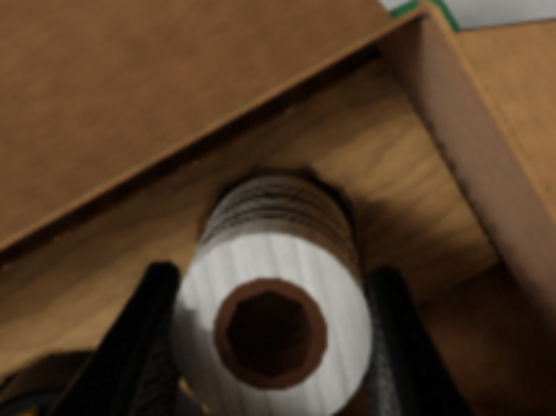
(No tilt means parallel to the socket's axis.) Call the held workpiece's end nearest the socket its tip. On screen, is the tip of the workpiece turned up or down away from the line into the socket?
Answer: up
